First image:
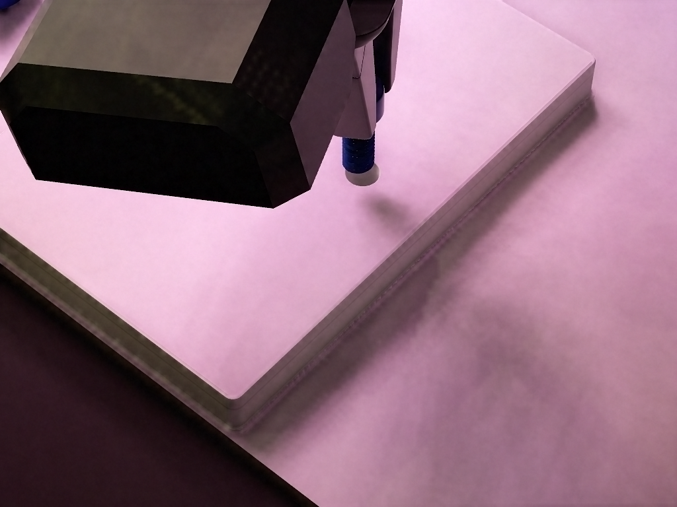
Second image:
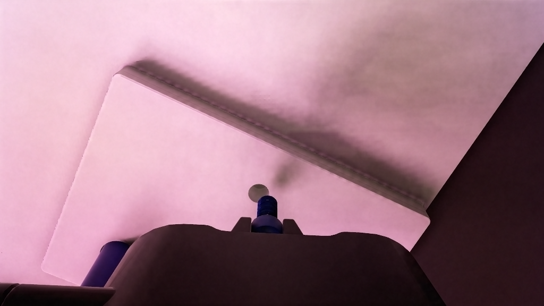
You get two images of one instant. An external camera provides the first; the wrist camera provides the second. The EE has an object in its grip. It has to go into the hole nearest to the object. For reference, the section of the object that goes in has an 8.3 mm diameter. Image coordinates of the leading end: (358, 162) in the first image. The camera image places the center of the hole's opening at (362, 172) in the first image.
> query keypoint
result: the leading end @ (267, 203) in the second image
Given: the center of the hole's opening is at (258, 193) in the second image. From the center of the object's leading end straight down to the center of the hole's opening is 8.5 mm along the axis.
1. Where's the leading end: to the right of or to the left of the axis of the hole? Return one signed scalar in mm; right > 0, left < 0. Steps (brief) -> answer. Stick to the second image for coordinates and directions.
Leading end at (267, 203), hole at (258, 193)
Gap along the axis ≈ 8.5 mm
Pushed straight in, it lands at (267, 194)
Its miss has a component of 9.0 px right
Scale that way ≈ 2.29 px/mm
Offset = 9.0 / 2.29 = 3.9 mm
Final answer: 3.9
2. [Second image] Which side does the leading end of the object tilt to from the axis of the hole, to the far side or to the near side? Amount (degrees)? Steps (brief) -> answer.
Leading end at (267, 203)
20 mm back along its center line: (266, 228)
If it were straight, that would be at (266, 228)
The difference has a component of 0.1 px to the far side
At about 2.28 px/mm, that's 0.1 / 2.28 = 0.0 mm
Its rear end leans asin(0.0 / 20) = 0° that way
Final answer: 0 degrees
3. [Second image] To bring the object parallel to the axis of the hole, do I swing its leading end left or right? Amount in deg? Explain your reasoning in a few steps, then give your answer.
Leading end at (267, 203)
20 mm back along its center line: (266, 228)
If it were straight, that would be at (266, 228)
The difference has a component of 0.5 px left
At about 2.62 px/mm, that's 0.5 / 2.62 = 0.2 mm
Its rear end leans asin(0.2 / 20) = 1° that way, so its leading end points right
Final answer: Left, 1 degree
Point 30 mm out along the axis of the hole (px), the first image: (364, 96)
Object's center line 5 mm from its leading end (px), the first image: (358, 149)
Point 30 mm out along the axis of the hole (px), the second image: (256, 229)
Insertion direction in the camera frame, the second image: [0.01, -0.38, 0.93]
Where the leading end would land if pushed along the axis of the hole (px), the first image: (358, 183)
